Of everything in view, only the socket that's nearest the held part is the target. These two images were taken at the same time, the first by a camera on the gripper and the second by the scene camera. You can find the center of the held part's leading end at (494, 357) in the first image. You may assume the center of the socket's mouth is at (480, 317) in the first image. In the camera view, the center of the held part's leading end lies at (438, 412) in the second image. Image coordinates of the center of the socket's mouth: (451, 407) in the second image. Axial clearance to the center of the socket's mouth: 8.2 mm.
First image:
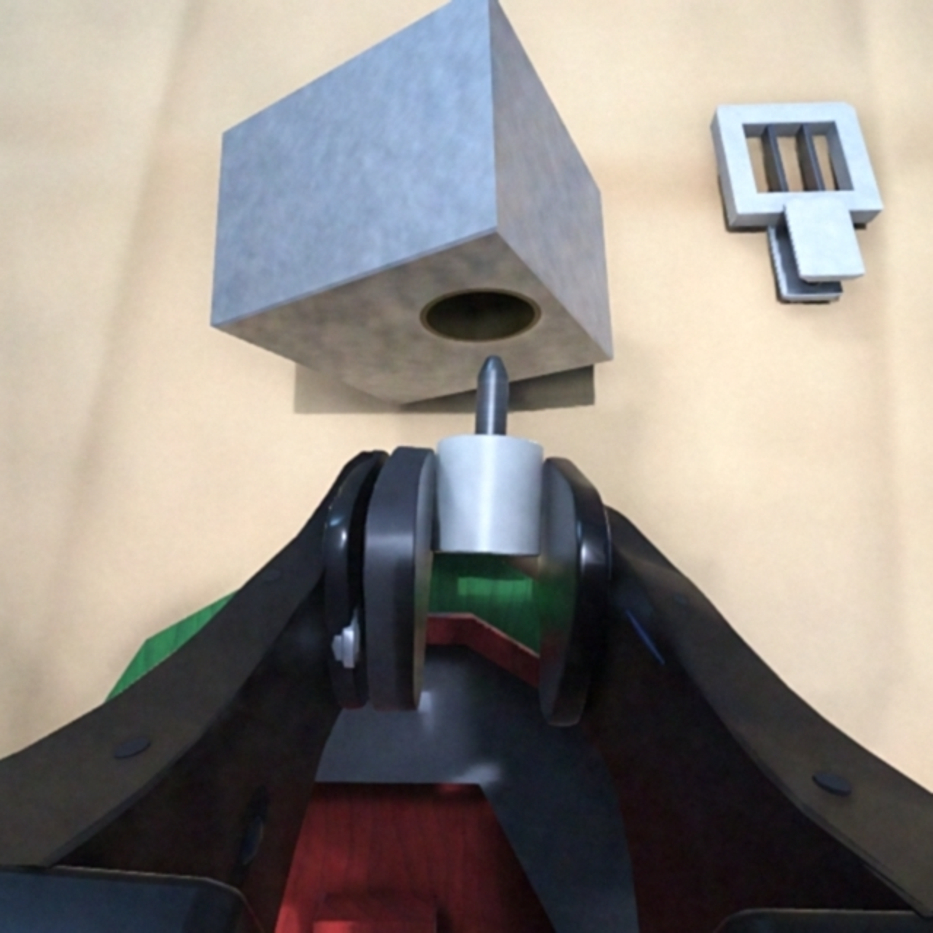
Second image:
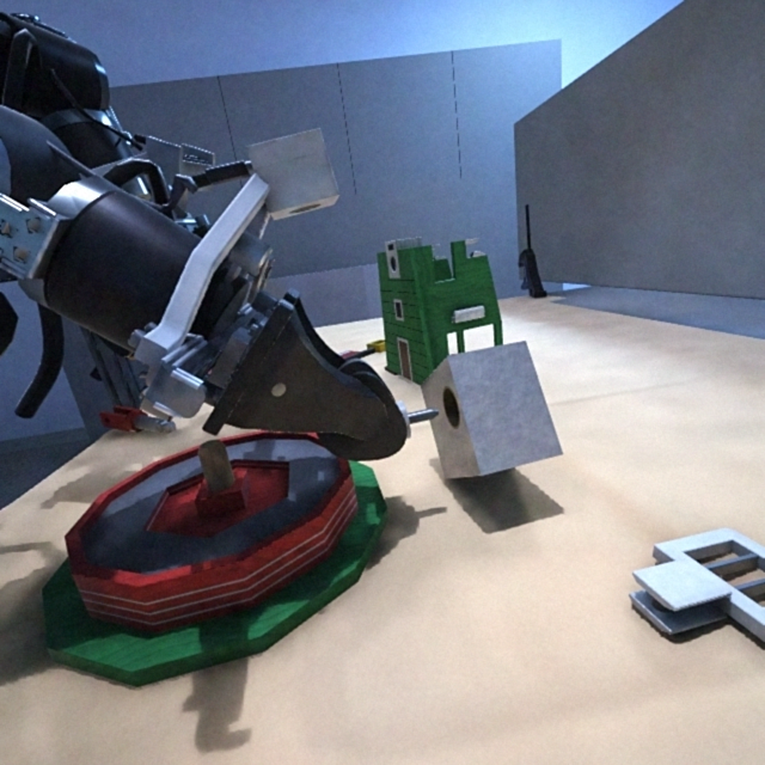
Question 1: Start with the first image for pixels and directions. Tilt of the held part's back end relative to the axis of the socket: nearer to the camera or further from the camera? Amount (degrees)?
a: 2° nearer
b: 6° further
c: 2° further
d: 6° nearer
c
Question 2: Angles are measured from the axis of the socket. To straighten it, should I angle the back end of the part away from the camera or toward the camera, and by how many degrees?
Toward the camera, 2 degrees
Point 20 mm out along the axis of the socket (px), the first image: (483, 416)
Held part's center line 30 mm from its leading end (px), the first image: (486, 513)
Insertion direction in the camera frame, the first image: [-0.03, -0.98, 0.20]
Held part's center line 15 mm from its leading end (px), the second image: (410, 418)
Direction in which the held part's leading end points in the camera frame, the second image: [0.97, -0.21, 0.10]
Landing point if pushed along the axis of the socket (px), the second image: (452, 409)
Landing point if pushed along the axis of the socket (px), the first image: (492, 317)
